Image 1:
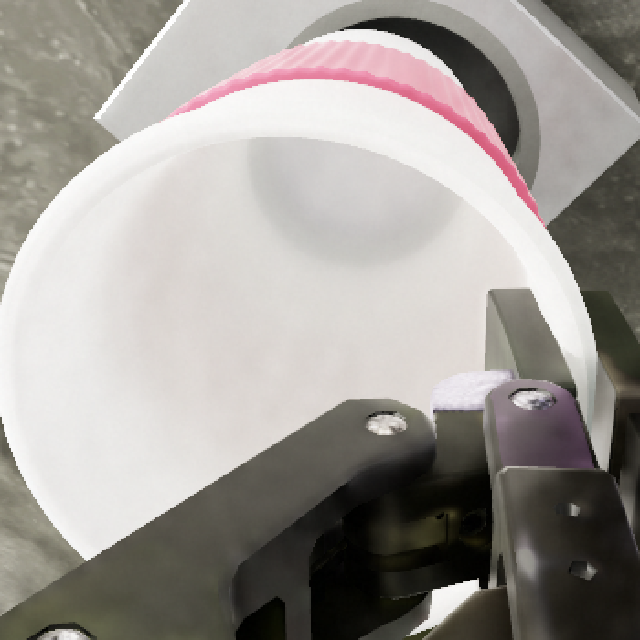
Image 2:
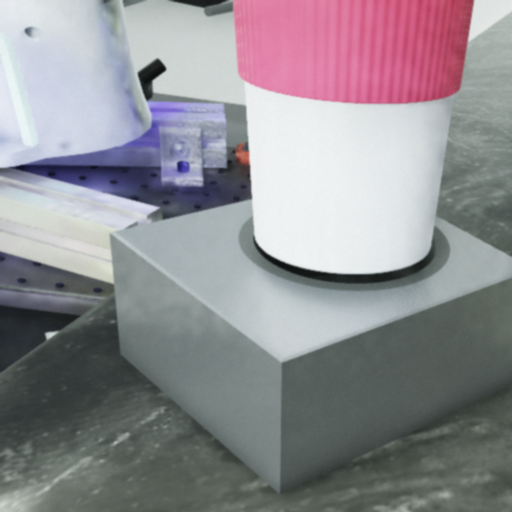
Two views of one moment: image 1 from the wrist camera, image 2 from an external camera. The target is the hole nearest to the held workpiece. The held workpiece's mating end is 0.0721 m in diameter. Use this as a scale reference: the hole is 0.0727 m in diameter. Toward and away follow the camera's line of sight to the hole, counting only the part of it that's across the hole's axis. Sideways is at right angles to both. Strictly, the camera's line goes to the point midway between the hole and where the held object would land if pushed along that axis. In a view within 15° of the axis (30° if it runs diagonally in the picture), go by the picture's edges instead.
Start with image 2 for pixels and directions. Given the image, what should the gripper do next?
Tilt the held workpiece's tail end 5.0° toward the viewer, pivoting on its leading end. Shift the held workpiece 0.9 mm to the right and 9.4 mm away from the viewer. Then push it straight in.
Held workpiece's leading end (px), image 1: (361, 147)
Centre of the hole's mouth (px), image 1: (395, 143)
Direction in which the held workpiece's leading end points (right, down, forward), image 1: [0.09, -0.35, 0.93]
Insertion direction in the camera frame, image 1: [0.17, -0.37, 0.91]
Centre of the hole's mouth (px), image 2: (346, 240)
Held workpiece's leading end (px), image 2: (343, 241)
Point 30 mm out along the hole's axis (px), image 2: (349, 170)
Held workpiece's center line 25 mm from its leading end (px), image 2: (346, 179)
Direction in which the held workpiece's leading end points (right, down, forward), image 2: [-0.11, 0.88, 0.46]
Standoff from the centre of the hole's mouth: 3.9 mm
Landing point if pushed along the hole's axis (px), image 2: (343, 250)
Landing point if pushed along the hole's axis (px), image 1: (363, 144)
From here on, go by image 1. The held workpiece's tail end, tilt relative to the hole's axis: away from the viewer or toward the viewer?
Toward
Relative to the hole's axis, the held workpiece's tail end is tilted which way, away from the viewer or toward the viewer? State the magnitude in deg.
Toward, 3.1°
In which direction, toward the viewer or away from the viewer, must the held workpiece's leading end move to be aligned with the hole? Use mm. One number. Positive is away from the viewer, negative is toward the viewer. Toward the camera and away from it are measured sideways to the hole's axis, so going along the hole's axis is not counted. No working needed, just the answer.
-4.8
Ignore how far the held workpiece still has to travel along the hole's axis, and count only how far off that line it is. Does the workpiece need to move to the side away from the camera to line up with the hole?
No
